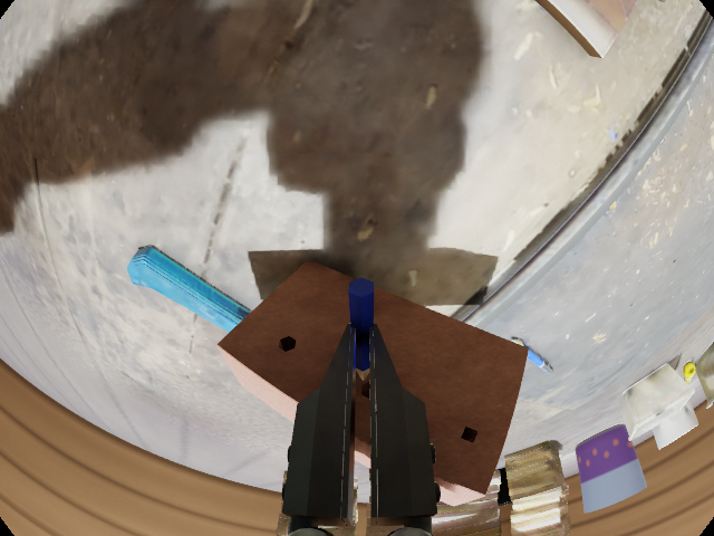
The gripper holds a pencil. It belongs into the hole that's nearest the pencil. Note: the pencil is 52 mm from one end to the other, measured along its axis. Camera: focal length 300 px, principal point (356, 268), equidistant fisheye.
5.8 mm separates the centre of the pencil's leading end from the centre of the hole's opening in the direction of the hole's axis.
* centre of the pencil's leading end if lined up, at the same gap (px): (371, 383)
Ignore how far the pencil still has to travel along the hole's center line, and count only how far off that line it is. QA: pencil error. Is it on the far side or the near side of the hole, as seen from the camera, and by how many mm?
Far side, 1.7 mm
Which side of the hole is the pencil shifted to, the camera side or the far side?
The far side, 1.7 mm.
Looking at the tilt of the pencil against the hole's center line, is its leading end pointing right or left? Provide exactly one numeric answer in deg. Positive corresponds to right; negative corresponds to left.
2
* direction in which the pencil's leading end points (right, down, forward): [0.03, 0.77, 0.64]
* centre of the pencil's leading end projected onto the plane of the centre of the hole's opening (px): (363, 385)
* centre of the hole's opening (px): (371, 389)
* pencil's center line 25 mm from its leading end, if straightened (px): (364, 345)
